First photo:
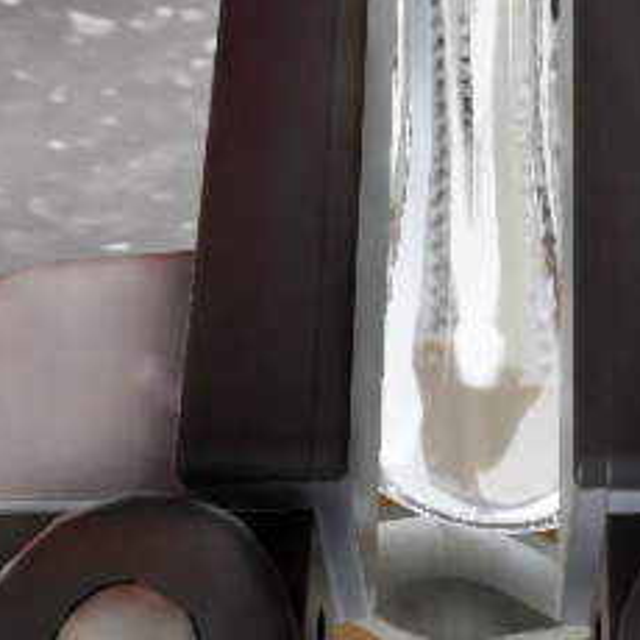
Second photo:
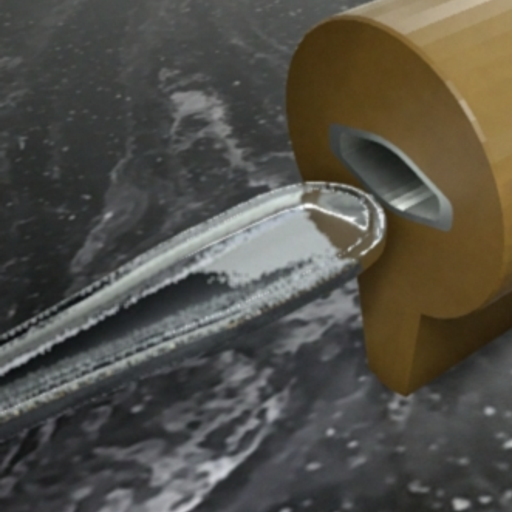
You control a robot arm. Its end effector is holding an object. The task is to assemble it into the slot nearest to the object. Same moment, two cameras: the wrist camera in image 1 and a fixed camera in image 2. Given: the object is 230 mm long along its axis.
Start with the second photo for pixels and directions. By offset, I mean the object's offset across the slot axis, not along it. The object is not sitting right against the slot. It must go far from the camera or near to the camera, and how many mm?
Near to the camera, by 5 mm.
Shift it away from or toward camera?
Toward
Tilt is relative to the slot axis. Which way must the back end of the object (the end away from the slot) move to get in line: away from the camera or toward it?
Toward it
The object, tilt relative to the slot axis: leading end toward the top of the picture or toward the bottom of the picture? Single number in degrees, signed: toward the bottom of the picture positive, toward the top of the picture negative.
1
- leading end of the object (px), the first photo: (478, 509)
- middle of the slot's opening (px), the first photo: (445, 577)
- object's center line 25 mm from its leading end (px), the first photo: (475, 379)
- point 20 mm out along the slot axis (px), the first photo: (432, 482)
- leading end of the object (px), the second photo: (372, 203)
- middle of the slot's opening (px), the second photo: (388, 176)
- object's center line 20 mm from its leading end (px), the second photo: (258, 259)
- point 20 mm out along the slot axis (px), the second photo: (275, 231)
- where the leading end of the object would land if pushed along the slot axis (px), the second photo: (379, 199)
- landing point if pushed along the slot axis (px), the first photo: (478, 515)
